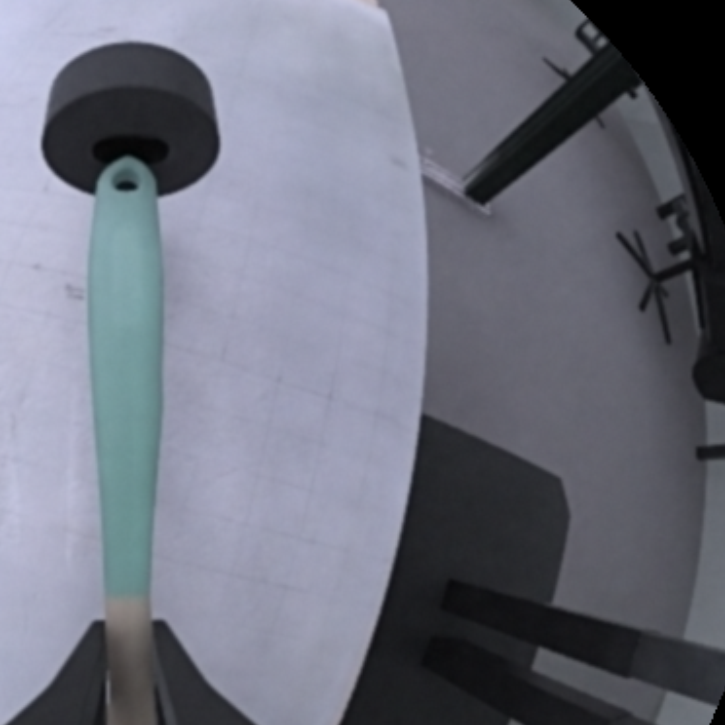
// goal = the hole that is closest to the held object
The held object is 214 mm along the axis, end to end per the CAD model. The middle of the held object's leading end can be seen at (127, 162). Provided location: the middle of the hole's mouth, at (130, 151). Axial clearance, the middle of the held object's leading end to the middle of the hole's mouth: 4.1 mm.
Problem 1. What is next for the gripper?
Swing the held object's back end 7 deg toward the viewer, pivoting on its leading end. Then push it straight in.
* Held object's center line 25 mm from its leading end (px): (127, 244)
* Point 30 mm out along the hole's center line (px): (130, 241)
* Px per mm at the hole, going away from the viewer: 2.4
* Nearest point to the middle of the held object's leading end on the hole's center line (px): (130, 161)
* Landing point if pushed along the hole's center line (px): (128, 151)
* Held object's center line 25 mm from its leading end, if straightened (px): (127, 238)
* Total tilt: 7 deg
